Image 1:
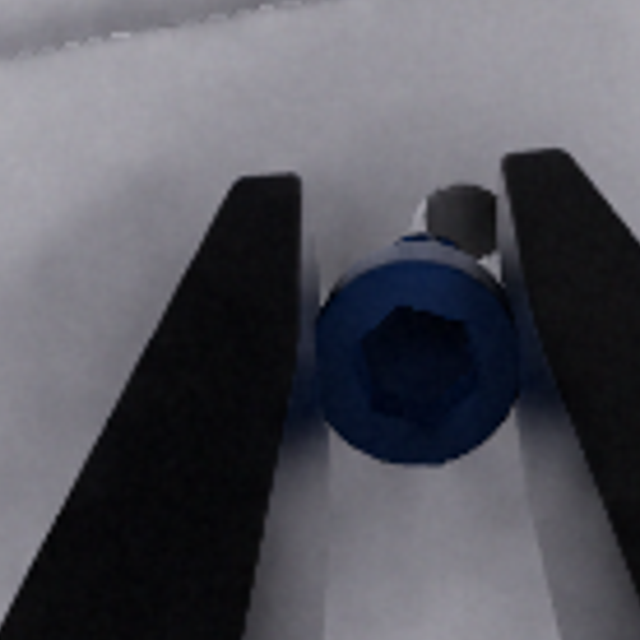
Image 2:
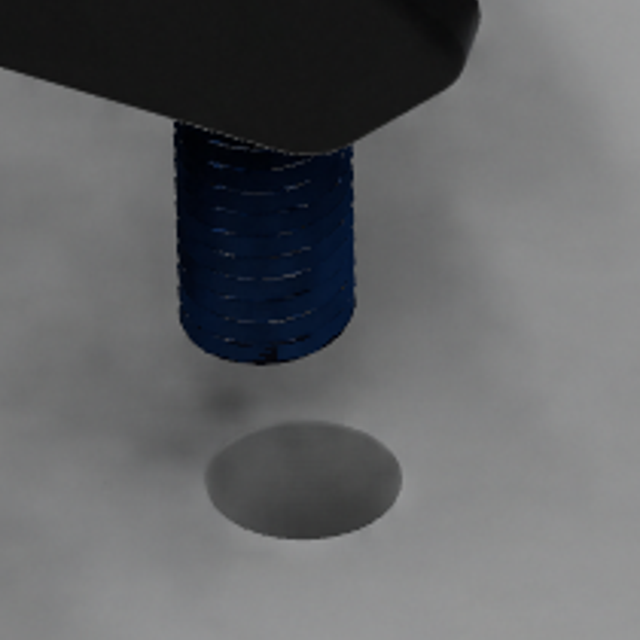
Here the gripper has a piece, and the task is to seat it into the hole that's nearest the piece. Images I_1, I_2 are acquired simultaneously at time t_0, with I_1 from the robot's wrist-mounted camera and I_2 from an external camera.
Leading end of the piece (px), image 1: (424, 282)
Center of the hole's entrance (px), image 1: (462, 236)
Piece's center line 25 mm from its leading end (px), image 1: (415, 354)
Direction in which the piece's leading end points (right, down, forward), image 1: [0.09, -0.03, 1.00]
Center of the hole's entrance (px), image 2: (303, 477)
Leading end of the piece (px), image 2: (267, 312)
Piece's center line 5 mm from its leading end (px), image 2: (265, 228)
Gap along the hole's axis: 7 mm
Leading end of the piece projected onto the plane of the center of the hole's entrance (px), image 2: (268, 432)
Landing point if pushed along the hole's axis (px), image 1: (430, 266)
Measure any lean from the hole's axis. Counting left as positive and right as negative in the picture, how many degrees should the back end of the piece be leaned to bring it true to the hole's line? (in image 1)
4°
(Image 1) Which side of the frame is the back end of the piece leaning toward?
Right
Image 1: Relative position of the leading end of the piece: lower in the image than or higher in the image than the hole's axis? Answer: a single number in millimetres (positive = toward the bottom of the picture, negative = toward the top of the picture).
3
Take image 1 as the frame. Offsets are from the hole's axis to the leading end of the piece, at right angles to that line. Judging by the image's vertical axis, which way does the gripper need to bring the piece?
Up
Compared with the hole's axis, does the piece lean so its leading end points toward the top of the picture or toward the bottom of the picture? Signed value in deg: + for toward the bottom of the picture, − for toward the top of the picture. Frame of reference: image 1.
1
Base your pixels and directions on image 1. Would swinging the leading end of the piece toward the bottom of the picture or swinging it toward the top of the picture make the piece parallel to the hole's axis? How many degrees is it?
Up, 1°
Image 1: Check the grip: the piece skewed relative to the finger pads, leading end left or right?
Right
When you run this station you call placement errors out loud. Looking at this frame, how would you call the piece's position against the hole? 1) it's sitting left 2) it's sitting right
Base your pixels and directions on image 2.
1
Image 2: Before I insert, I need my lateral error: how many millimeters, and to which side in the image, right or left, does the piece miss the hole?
2 mm, left
